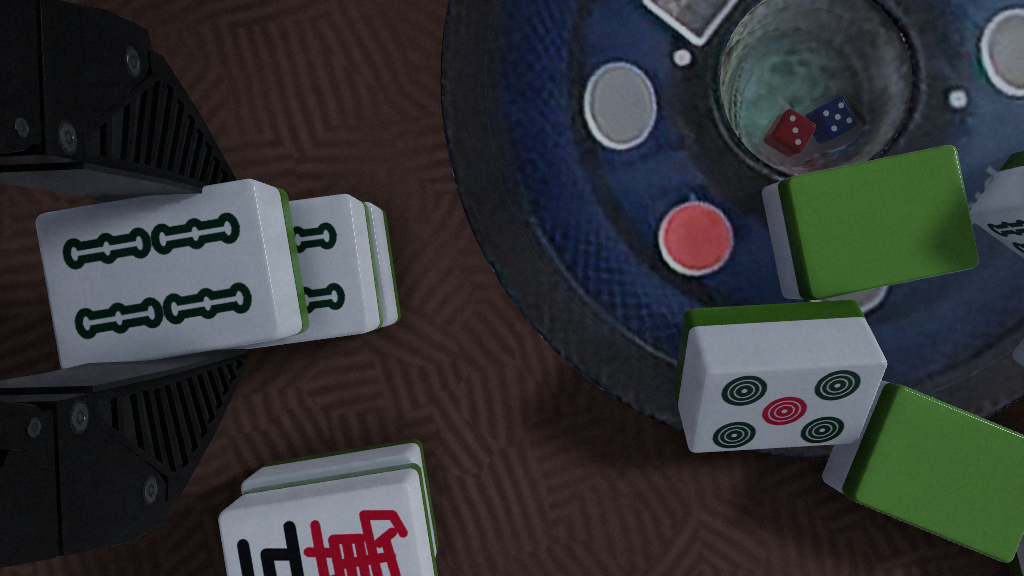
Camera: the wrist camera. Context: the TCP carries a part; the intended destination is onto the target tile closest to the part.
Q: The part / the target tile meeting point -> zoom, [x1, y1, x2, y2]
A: [0, 0, 500, 500]
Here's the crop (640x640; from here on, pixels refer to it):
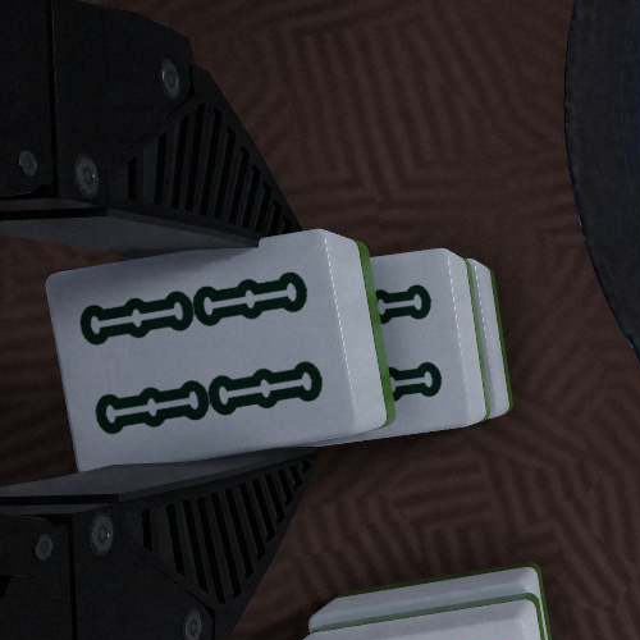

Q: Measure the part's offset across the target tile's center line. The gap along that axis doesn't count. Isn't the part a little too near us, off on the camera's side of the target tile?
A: No

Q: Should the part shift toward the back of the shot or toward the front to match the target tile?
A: Toward the front

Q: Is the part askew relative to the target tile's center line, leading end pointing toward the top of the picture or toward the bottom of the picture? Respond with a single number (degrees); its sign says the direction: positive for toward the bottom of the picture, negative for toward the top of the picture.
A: -1

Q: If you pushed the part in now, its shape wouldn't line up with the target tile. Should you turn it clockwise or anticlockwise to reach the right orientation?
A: Turn it clockwise.
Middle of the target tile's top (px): (336, 352)
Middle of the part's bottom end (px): (257, 353)
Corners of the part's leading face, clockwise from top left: (115, 282), (368, 240), (399, 424), (146, 465)
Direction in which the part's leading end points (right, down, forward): [0.01, -0.02, 1.00]
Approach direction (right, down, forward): [-0.01, 0.00, 1.00]
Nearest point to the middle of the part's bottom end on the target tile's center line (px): (331, 352)
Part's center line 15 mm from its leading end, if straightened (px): (227, 352)
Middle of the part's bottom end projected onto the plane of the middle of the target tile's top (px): (263, 353)
